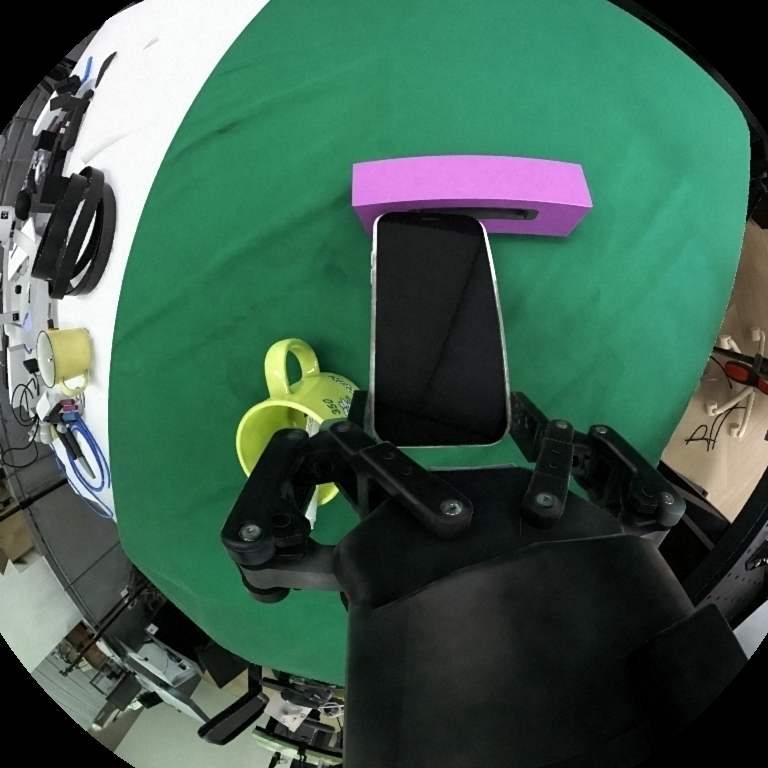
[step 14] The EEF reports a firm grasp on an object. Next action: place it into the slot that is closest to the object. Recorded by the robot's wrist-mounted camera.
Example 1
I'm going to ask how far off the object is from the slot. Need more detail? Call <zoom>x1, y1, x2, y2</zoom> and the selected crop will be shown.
<zoom>210, 140, 620, 550</zoom>
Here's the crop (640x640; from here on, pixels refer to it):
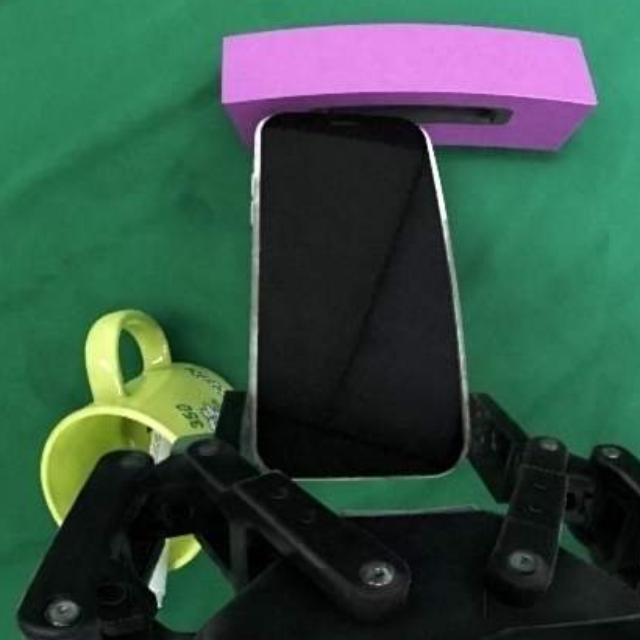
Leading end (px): (342, 120)
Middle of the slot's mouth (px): (411, 114)
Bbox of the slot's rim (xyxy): [323, 106, 498, 123]
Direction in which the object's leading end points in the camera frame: [0.01, -0.97, 0.23]
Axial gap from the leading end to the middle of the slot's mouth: 2.0 mm
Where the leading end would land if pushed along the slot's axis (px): (341, 116)
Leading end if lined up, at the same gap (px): (412, 118)
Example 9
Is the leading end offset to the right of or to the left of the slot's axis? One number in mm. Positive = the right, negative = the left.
-30.6
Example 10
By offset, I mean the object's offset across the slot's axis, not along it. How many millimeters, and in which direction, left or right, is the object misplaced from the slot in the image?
30.6 mm, left
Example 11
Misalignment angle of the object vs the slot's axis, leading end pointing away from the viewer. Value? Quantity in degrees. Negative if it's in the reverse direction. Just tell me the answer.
15
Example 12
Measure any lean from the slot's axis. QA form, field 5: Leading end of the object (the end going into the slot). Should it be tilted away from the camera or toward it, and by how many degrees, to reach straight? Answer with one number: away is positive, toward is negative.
-15°
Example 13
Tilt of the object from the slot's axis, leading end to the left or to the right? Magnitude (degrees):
2° left
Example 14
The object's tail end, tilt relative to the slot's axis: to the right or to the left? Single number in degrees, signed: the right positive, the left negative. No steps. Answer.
2
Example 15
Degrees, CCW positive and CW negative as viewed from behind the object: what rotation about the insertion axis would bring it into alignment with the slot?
9°
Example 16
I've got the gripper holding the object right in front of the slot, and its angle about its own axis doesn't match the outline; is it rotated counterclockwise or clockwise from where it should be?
It's rotated 9° clockwise from where it should be.
